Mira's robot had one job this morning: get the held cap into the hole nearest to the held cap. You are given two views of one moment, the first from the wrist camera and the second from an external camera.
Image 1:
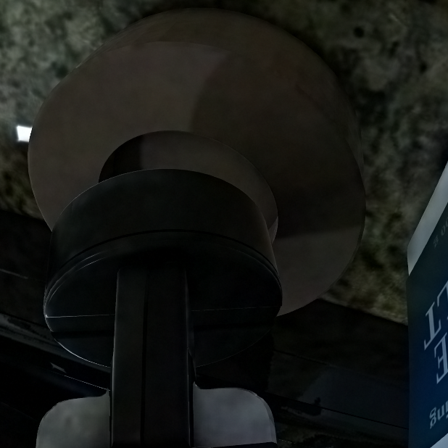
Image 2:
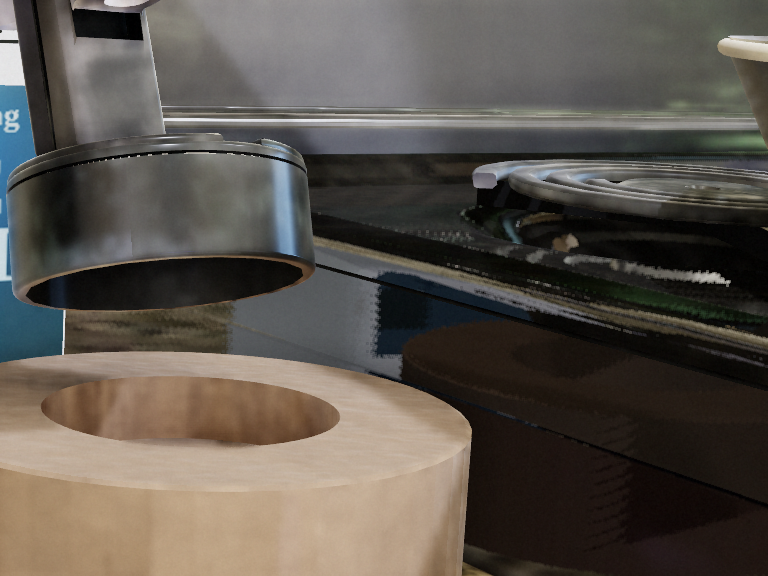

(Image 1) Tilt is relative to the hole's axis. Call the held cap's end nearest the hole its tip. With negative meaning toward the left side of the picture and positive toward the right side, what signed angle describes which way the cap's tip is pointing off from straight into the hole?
-21°
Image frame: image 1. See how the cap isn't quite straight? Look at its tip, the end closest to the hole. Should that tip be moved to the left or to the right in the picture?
Right
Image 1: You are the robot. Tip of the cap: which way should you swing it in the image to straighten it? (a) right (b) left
a
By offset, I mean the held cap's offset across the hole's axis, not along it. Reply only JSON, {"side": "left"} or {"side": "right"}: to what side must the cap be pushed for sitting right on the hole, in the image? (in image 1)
{"side": "right"}
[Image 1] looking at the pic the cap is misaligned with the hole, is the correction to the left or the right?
to the right
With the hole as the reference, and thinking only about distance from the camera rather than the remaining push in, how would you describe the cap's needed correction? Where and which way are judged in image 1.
Further from the camera
